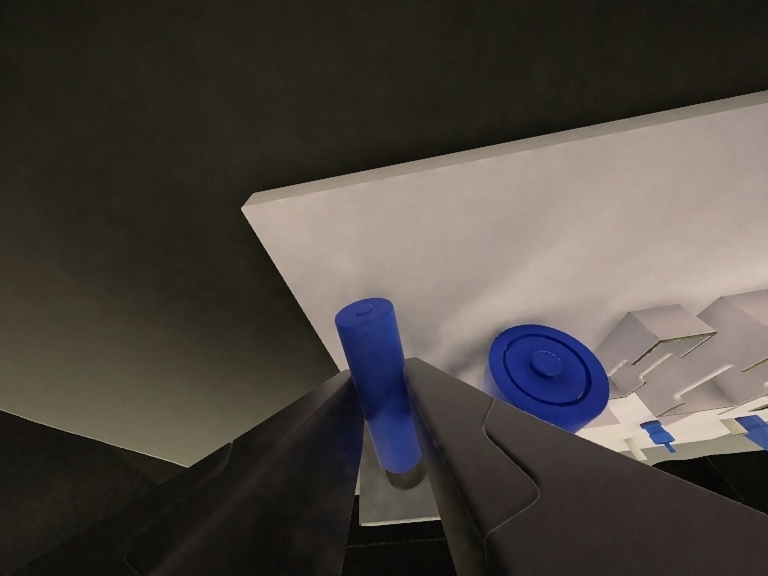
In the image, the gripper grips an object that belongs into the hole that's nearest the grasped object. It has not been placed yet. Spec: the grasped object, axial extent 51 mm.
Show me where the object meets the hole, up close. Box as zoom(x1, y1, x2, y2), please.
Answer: zoom(220, 240, 520, 540)
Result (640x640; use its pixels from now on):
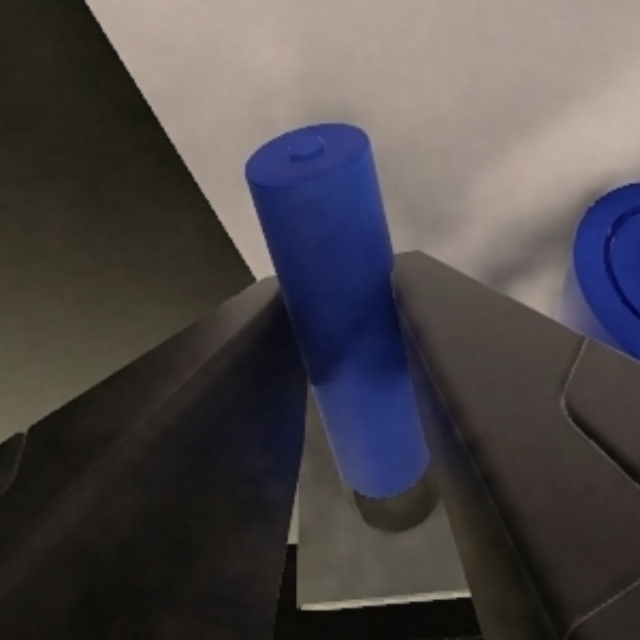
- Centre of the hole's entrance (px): [391, 462]
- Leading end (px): [383, 446]
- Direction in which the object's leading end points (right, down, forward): [0.20, 0.91, 0.36]
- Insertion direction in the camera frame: [0.17, 0.70, 0.69]
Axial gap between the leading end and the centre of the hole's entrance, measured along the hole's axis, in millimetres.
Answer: Unclear from nearly end-on: roughly 3 to 14 mm. A side view would settle it.
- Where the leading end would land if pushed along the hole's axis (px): [392, 461]
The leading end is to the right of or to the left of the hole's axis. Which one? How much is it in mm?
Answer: Right, 0.2 mm
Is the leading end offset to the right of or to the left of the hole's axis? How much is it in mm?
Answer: Right, 0.2 mm
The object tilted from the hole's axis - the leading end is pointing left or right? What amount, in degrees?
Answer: Right, 2 degrees
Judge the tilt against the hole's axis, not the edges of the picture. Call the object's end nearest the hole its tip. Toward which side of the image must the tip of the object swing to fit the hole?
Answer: Left
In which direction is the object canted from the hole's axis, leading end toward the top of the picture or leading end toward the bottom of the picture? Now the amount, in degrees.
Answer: Down, 22 degrees
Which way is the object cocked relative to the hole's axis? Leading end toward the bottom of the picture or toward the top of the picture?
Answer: Down
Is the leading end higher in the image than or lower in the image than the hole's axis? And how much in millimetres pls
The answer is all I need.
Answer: Higher, 0.1 mm
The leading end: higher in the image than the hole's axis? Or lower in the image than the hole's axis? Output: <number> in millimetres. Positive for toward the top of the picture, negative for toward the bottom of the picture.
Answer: 0.1
